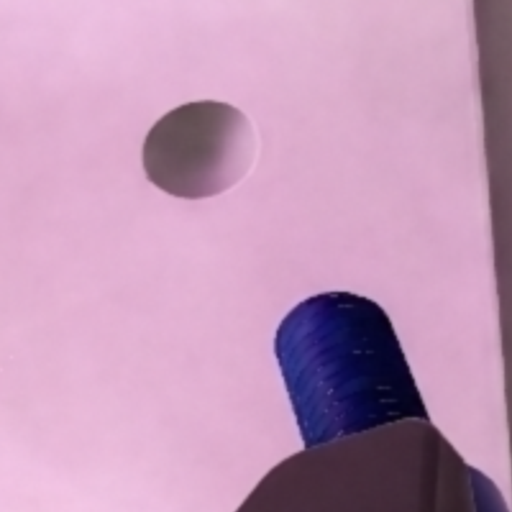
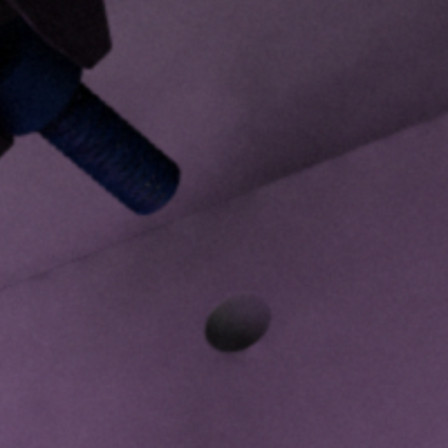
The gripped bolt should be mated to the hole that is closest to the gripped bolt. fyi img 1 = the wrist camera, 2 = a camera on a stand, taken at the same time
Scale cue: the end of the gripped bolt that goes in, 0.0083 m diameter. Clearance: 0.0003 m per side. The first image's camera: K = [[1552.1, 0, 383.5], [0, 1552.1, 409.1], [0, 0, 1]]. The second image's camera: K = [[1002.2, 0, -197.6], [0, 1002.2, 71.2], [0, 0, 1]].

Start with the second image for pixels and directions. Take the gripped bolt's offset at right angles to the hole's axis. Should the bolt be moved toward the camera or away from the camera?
toward the camera
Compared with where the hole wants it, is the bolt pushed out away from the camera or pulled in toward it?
Pushed out
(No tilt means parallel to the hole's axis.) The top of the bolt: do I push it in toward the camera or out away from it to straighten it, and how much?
In toward the camera, 2 degrees
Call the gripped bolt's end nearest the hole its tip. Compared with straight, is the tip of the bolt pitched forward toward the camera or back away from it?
The tip is pitched forward toward the camera.
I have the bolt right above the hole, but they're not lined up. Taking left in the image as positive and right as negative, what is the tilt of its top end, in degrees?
7°
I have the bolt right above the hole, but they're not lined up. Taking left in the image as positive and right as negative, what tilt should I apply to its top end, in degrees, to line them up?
-7°
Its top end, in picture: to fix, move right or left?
right
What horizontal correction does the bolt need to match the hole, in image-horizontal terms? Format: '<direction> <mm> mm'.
left 4 mm
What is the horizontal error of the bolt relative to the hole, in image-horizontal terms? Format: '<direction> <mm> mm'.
right 4 mm
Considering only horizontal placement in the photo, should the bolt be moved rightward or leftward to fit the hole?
It should be moved leftward.
